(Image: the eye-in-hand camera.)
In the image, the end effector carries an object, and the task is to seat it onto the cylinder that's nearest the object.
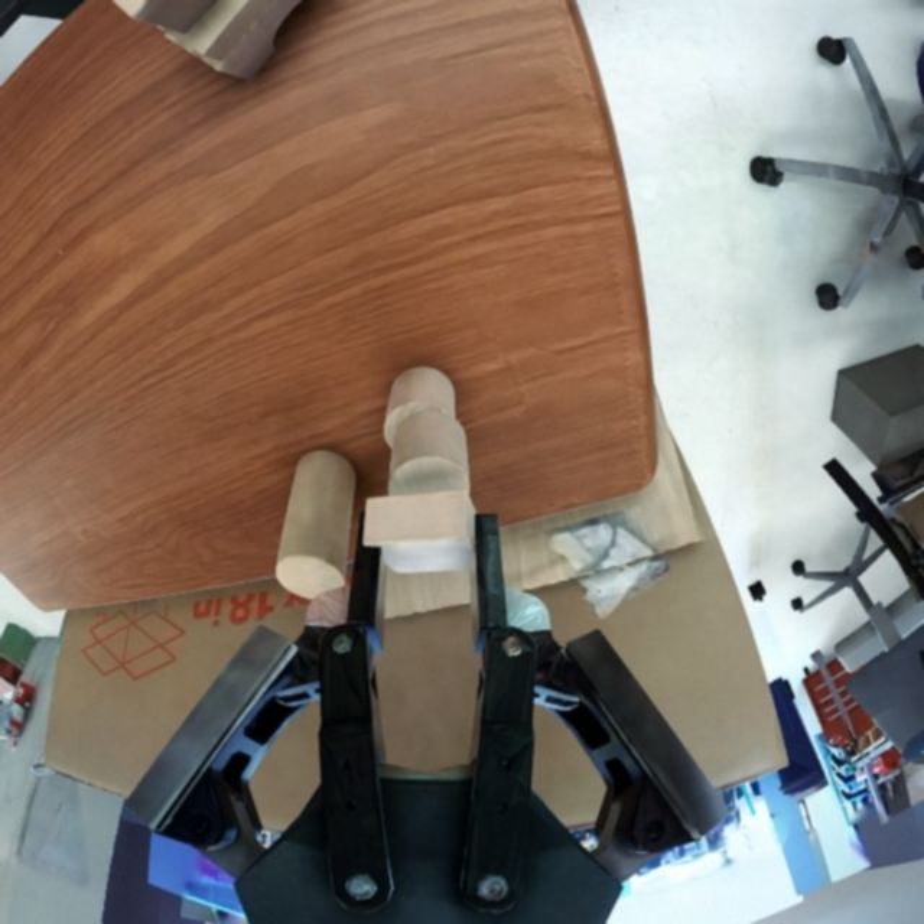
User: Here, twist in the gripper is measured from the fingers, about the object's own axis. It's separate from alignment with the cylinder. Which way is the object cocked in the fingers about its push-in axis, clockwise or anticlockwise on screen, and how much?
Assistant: anticlockwise, 15°
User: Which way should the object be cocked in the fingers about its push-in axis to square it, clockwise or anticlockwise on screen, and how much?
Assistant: clockwise, 15°
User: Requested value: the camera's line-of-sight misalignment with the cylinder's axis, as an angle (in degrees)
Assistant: 41°
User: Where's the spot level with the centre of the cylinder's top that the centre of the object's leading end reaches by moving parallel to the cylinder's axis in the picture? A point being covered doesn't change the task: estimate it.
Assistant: (429, 475)
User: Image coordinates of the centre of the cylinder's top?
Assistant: (429, 490)
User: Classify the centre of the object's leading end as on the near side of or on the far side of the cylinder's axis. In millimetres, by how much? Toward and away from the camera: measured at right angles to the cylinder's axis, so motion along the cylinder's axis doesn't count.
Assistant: near side, 6.9 mm
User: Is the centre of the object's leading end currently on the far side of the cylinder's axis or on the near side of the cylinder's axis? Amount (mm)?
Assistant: near side, 6.9 mm
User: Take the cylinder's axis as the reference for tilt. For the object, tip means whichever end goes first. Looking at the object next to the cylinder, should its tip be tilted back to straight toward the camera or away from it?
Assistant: Its tip should be tilted back away from the camera.
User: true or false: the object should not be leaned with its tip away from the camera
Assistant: false
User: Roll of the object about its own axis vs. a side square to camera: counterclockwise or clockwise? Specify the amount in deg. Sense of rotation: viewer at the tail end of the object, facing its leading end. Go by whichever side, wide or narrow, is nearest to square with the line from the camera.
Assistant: counterclockwise, 16°
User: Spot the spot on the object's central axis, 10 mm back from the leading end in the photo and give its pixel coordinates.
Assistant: (427, 543)
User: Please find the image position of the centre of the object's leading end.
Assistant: (428, 512)
